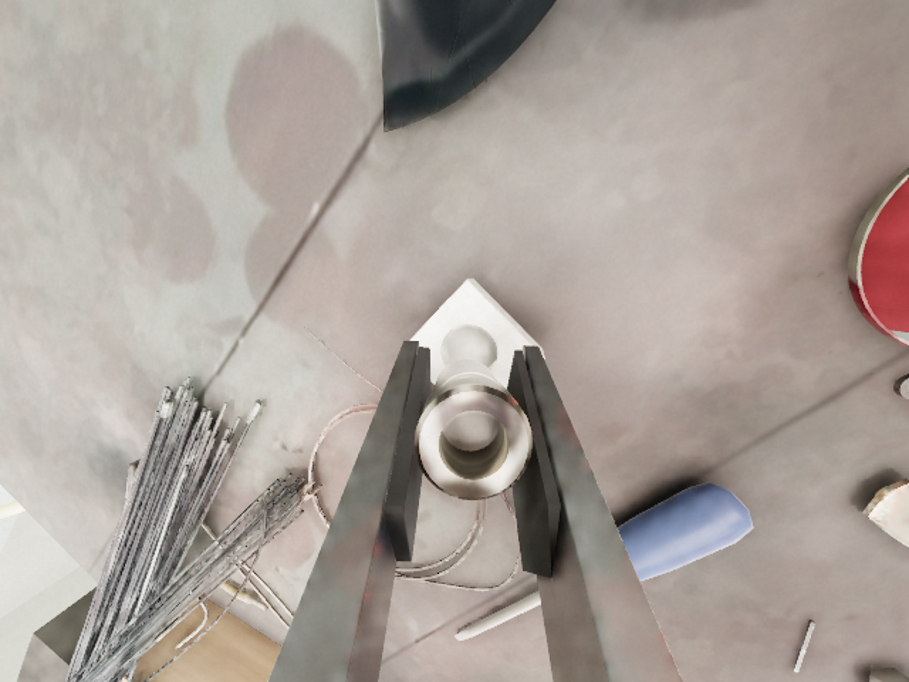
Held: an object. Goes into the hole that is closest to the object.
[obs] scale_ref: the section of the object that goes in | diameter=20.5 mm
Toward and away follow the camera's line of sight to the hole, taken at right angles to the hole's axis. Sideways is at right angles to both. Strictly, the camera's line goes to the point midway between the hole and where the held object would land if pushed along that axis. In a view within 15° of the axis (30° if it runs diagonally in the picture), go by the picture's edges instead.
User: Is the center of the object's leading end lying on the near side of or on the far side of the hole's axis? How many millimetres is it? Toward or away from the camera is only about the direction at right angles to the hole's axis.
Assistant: far side, 4.2 mm
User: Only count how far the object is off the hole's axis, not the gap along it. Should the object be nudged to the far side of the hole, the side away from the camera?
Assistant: No
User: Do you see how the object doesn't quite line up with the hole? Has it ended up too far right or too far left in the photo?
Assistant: It's ended up too far right.
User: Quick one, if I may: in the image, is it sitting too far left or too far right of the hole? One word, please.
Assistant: right
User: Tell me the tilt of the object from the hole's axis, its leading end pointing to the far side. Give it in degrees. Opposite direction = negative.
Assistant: 14
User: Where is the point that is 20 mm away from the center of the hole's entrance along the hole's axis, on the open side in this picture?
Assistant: [458, 367]
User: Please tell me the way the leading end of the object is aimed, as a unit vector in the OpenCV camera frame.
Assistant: [0.00, -0.05, 1.00]
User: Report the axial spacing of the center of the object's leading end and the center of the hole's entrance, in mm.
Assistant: 23.2 mm
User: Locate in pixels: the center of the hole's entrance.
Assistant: [468, 352]
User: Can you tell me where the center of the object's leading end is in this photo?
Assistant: [465, 389]
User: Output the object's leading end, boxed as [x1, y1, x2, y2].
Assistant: [435, 359, 496, 419]
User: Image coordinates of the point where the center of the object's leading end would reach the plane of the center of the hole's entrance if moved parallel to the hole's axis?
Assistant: [476, 368]
